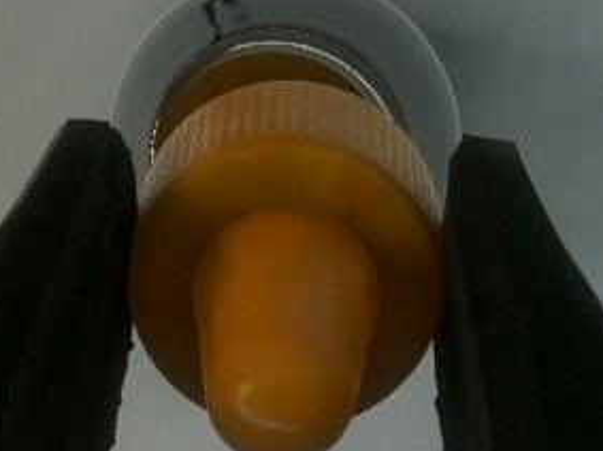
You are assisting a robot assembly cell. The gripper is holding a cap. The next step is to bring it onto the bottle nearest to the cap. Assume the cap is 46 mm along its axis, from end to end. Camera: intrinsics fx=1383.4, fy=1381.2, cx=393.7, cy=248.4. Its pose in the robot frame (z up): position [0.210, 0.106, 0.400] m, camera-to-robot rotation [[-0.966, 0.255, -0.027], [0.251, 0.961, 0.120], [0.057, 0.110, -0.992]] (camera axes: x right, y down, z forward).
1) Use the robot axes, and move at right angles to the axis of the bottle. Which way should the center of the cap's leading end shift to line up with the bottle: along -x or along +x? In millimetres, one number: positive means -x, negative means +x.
-0.5

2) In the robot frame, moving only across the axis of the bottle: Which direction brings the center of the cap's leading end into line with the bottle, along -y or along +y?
-y

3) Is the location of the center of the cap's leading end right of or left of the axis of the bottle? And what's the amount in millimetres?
right, 2.0 mm

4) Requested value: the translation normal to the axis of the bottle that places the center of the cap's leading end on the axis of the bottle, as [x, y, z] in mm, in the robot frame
[0.5, -6.0, 0.0]

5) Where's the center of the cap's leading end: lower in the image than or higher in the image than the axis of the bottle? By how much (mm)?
lower, 5.7 mm

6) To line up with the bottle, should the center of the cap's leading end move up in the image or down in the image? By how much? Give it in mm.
up, 5.7 mm

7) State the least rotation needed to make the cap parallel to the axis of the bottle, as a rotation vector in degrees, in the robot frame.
[13, -4, 0]

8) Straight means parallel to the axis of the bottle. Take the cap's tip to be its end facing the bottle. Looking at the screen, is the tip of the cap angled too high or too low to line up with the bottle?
Too high

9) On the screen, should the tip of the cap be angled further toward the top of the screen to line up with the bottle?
No

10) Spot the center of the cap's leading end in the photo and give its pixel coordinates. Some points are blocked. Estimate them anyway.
(290, 223)

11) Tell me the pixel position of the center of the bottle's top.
(272, 167)

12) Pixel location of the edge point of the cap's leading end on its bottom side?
(292, 359)

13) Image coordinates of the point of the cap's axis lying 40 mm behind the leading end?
(281, 389)

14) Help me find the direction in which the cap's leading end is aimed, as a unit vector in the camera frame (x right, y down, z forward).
[-0.05, -0.34, 0.94]

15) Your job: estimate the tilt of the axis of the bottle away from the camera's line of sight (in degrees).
3.4°

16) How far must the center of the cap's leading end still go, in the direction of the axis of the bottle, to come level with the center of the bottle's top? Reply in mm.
Hard to tell from nearly end-on: probably 3 to 19 mm. A look from the side would help.

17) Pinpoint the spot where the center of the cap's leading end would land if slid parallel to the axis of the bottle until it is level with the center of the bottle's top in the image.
(291, 218)

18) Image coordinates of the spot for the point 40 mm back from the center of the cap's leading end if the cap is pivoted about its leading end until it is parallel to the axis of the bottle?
(281, 271)

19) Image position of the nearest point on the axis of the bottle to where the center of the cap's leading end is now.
(271, 170)
